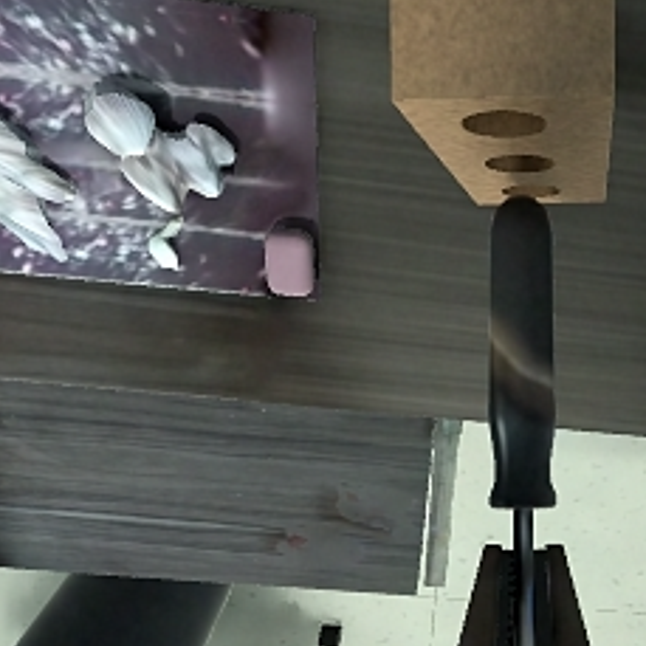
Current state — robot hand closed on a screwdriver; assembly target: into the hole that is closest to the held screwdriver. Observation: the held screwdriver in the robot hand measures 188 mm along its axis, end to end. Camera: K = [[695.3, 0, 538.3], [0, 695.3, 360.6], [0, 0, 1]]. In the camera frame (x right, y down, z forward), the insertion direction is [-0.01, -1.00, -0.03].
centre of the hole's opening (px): (520, 164)
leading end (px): (520, 199)
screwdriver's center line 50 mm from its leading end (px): (522, 366)
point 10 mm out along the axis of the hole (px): (520, 200)
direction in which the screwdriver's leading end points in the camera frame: [-0.01, -0.97, 0.24]
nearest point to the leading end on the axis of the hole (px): (520, 194)
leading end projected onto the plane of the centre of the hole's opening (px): (520, 169)
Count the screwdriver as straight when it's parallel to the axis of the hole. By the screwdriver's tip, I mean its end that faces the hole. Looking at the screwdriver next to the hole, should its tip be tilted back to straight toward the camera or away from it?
Its tip should be tilted back toward the camera.
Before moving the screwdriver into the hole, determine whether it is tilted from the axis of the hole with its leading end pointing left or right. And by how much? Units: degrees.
right, 0.1°
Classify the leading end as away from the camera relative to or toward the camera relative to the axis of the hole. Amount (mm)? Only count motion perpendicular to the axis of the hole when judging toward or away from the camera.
Can't tell exactly from this view: probably between 1.0 mm toward and 12.0 mm away. A closer look or another angle would help.
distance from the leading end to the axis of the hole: 6.1 mm
